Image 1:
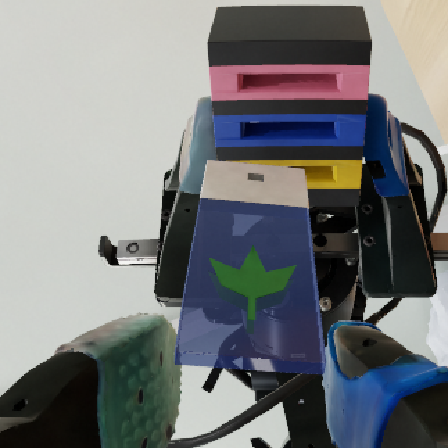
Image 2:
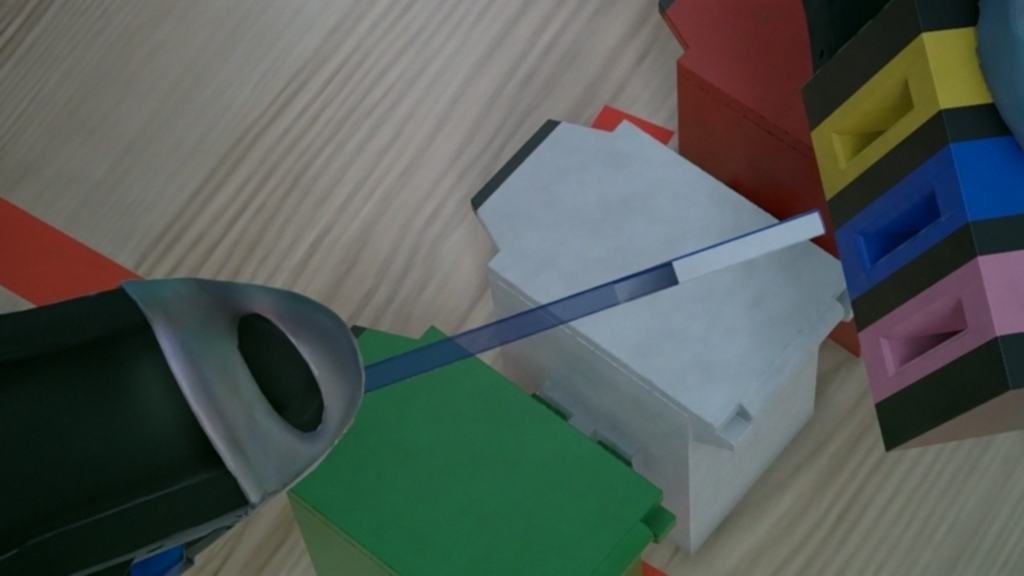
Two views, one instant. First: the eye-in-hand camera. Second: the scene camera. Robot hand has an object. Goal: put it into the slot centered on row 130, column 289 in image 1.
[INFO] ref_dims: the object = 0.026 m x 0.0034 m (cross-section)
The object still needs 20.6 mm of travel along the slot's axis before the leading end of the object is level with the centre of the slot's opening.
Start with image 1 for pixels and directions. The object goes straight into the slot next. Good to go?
No. Tilt the object's tail end 10° to the far side, pivoting on its leading end. Twist it 8° counterclockwise, as seen from its tail end. Shift the object 9.0 mm right. Then guide it straight in.
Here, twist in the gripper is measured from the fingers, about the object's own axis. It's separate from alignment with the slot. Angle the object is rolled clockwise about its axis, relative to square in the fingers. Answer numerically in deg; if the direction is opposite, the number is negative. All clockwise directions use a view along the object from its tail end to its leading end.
8
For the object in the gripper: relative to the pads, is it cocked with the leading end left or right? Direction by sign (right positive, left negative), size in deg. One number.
-3
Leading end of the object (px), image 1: [255, 169]
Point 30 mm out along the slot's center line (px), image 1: [288, 192]
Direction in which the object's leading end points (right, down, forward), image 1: [-0.08, -0.64, 0.77]
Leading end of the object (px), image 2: [787, 233]
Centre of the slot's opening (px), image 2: [897, 227]
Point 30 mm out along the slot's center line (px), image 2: [702, 255]
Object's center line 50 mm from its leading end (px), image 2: [454, 349]
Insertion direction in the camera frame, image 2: [0.95, -0.14, 0.28]
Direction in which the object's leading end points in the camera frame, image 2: [0.91, -0.31, 0.28]
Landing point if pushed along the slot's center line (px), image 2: [923, 214]
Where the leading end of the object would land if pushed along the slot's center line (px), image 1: [258, 128]
